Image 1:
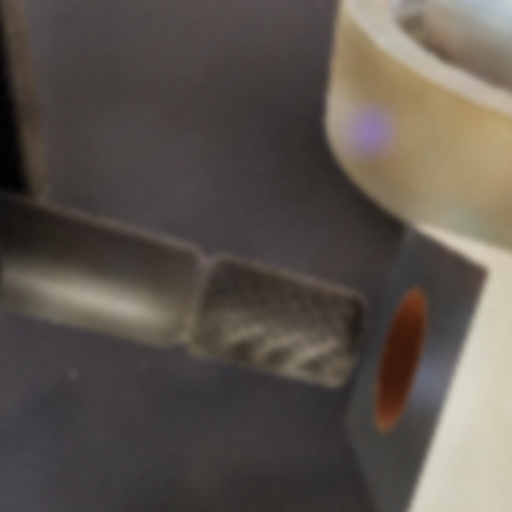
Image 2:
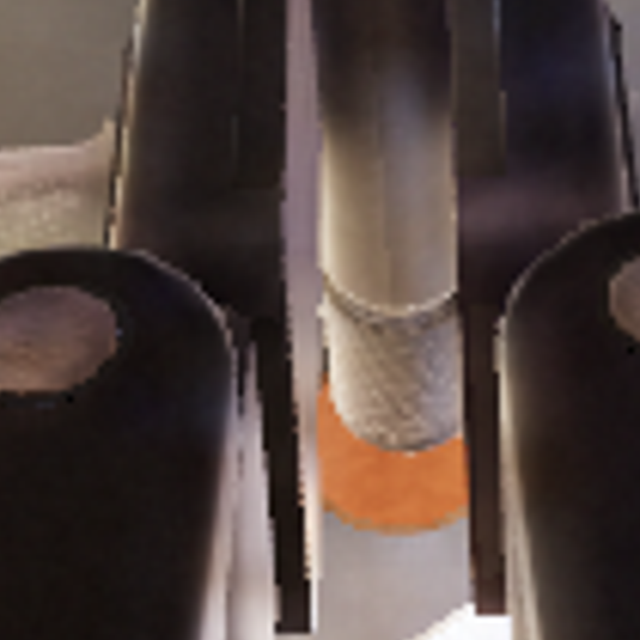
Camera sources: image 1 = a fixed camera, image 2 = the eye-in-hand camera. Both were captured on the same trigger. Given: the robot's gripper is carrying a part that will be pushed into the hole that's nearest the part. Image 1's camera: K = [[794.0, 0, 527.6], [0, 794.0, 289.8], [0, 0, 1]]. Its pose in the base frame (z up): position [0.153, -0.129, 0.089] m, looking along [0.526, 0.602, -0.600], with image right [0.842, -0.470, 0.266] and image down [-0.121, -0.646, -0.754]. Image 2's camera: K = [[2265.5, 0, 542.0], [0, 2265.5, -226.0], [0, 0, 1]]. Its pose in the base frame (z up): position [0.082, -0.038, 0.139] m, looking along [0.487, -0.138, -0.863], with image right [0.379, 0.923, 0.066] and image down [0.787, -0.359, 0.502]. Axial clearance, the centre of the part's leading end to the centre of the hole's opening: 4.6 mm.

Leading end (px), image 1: (353, 341)
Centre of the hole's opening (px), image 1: (399, 357)
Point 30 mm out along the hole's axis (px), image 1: (50, 272)
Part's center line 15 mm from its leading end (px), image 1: (186, 297)
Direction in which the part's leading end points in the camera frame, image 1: [0.88, 0.28, 0.38]
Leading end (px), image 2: (407, 398)
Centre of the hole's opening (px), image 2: (404, 436)
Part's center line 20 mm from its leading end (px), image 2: (395, 199)
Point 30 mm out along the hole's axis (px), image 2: (376, 134)
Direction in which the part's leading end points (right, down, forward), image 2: [-0.01, 0.74, 0.67]
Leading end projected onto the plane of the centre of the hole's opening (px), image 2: (410, 439)
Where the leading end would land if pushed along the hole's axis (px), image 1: (399, 353)
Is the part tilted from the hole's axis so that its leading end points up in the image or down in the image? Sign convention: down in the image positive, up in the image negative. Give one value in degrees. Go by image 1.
1
